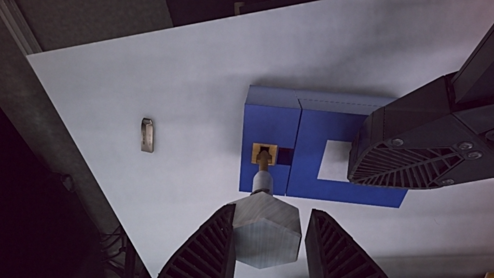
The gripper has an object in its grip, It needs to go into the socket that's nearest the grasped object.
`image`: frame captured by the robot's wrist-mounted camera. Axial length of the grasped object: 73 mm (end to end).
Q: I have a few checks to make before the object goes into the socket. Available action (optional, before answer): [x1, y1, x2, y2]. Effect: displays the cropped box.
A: [220, 110, 320, 210]
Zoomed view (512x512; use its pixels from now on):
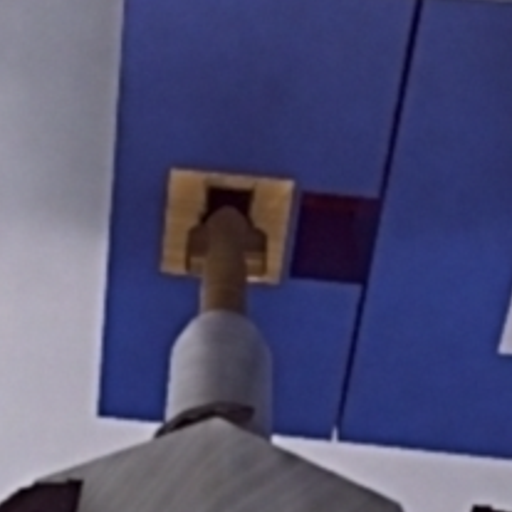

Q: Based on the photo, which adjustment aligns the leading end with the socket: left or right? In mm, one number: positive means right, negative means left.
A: -0.3

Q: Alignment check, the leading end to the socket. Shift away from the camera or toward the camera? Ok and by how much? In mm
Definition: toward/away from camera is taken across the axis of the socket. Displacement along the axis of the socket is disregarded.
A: away, 4.0 mm

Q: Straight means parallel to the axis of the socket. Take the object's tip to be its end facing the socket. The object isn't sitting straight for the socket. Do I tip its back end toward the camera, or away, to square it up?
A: Toward
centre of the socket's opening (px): [225, 228]
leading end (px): [227, 214]
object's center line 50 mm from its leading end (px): [215, 498]
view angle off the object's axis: 37°
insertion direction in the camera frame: [0.08, -0.46, 0.88]
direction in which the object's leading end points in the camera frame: [0.09, -0.56, 0.83]
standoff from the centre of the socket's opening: 2.7 mm
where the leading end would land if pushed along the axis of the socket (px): [228, 204]
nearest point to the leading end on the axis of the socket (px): [225, 238]
